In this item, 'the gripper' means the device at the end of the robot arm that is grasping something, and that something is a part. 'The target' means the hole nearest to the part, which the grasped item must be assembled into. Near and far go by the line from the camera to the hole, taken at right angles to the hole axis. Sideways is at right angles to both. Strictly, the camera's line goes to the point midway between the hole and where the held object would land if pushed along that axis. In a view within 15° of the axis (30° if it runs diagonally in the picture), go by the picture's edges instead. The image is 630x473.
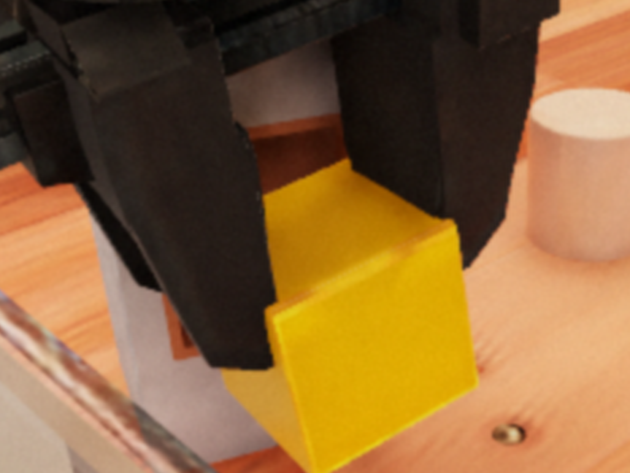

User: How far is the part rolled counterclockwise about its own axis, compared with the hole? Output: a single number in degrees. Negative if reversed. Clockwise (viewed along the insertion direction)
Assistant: +8
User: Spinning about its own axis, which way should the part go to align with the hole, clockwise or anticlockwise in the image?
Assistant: It should go clockwise.
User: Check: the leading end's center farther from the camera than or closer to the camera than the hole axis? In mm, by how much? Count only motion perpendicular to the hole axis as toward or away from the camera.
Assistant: Farther, 4 mm
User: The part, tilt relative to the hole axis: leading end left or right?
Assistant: Left
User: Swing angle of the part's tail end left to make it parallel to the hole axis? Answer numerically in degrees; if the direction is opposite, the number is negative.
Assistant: +13
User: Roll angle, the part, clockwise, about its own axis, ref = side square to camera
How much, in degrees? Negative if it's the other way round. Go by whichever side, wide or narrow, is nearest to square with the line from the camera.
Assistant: +31
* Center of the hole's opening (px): [273, 237]
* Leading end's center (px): [285, 274]
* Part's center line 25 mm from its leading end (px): [374, 344]
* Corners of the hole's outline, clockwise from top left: [152, 156], [367, 119], [375, 305], [183, 349]
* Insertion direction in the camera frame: [-0.37, -0.51, 0.78]
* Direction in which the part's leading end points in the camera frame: [-0.57, -0.43, 0.70]
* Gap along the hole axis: 5 mm
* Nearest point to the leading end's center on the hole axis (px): [281, 251]
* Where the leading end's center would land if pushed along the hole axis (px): [276, 259]
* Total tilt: 13°
